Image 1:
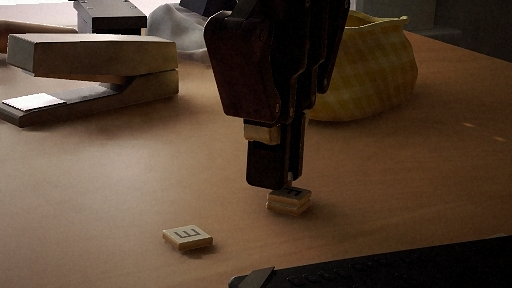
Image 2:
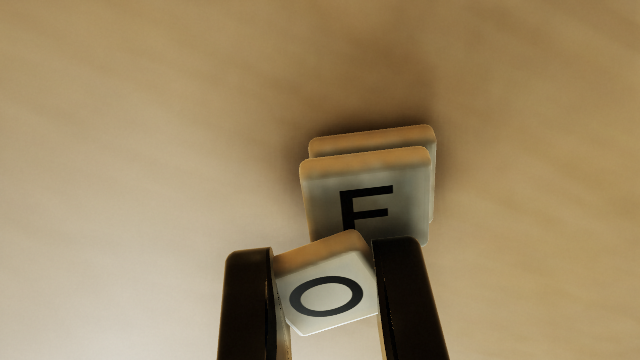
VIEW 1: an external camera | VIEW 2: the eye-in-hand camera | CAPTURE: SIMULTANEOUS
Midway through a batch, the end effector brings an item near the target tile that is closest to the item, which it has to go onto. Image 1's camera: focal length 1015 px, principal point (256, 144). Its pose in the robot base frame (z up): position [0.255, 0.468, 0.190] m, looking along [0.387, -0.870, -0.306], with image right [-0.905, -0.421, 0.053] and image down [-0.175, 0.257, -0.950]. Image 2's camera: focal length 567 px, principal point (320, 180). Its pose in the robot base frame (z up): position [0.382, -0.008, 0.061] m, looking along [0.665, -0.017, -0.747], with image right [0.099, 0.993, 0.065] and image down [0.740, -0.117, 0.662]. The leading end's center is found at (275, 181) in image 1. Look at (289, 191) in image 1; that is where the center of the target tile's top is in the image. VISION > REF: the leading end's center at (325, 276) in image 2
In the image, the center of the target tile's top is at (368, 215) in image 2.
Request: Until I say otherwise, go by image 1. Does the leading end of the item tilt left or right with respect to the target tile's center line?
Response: Right
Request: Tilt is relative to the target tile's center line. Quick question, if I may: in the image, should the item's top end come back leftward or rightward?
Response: It should come back 2.2° rightward.
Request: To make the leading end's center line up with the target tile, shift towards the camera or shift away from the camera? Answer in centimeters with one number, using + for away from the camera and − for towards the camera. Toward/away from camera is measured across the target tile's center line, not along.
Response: -1.17
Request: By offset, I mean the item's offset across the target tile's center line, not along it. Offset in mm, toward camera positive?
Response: -11.7 mm
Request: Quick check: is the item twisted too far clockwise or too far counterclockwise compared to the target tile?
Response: counterclockwise
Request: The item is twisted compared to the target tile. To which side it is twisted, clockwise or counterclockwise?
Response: Counterclockwise
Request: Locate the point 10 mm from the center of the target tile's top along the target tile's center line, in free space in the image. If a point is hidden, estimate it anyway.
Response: (290, 174)
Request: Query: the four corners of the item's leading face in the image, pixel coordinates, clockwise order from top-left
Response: (259, 175), (293, 176), (291, 187), (256, 186)
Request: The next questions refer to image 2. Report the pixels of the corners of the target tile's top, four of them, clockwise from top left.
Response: (298, 175), (434, 159), (430, 249), (312, 263)
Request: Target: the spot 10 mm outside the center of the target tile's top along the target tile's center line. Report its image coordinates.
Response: (378, 267)
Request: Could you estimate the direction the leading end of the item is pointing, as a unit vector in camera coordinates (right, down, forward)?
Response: [-0.06, -0.70, 0.72]
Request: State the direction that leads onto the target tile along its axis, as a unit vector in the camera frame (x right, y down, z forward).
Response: [-0.07, -0.66, 0.75]
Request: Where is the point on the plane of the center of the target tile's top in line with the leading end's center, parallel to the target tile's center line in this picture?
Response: (324, 271)
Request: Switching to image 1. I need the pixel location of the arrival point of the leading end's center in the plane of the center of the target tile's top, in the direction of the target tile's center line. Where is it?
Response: (275, 183)
